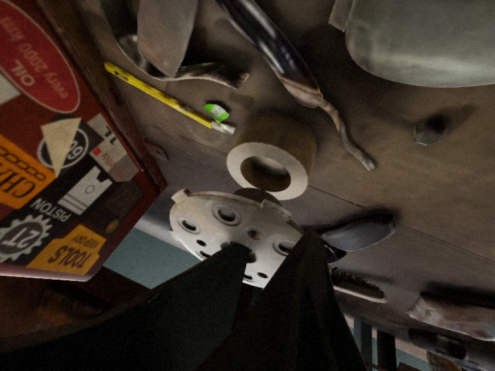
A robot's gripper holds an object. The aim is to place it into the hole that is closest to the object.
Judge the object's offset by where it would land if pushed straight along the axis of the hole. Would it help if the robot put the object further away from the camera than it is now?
Yes
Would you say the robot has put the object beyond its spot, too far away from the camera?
No
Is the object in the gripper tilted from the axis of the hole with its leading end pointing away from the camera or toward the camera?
away
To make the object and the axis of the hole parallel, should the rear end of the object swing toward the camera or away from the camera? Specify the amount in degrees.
away, 12.9°
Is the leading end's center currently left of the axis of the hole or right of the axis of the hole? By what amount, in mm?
right, 4 mm
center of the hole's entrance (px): [264, 175]
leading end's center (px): [256, 208]
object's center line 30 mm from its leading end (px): [244, 237]
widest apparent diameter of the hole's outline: 53 px
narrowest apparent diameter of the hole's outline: 32 px
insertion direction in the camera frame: [0.36, -0.77, 0.53]
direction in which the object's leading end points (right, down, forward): [0.33, -0.63, 0.70]
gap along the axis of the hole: 38 mm
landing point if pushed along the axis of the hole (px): [269, 175]
